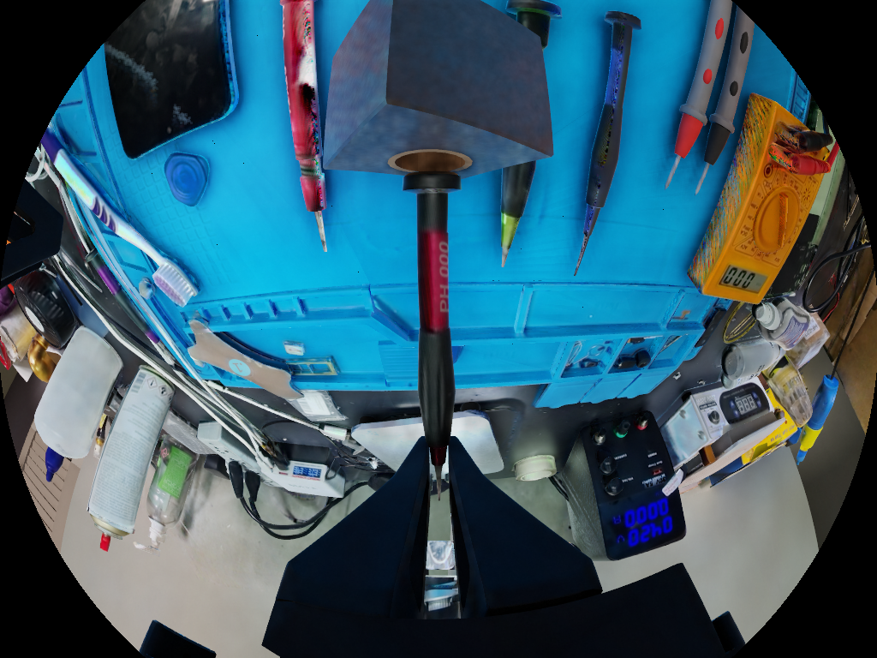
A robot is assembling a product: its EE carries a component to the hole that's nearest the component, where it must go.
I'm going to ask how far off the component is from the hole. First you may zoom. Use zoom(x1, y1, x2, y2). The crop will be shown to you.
zoom(220, 90, 540, 410)
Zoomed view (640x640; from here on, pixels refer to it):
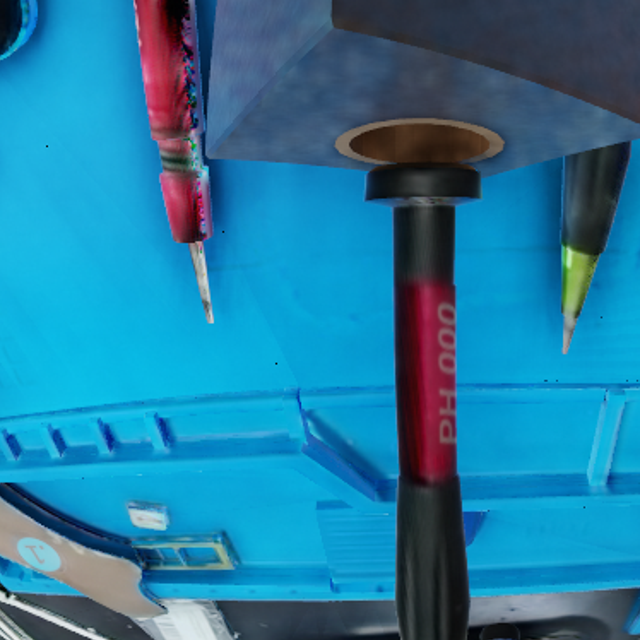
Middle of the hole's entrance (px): (419, 145)
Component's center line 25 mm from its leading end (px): (426, 358)
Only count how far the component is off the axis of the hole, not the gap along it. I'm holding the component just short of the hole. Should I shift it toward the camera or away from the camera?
I should shift it toward the camera.
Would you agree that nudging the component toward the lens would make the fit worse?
No
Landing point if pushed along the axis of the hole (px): (422, 154)
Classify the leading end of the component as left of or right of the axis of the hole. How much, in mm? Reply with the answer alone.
0.4 mm right
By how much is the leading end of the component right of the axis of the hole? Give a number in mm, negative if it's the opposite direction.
0.4
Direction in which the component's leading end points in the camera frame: [-0.02, -0.92, -0.39]
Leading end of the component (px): (422, 167)
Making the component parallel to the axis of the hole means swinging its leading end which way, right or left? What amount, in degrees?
1.0 degrees right
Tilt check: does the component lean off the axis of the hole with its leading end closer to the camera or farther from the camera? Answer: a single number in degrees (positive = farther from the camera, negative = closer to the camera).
-8.9
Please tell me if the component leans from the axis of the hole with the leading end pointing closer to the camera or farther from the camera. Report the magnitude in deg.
8.9 degrees closer
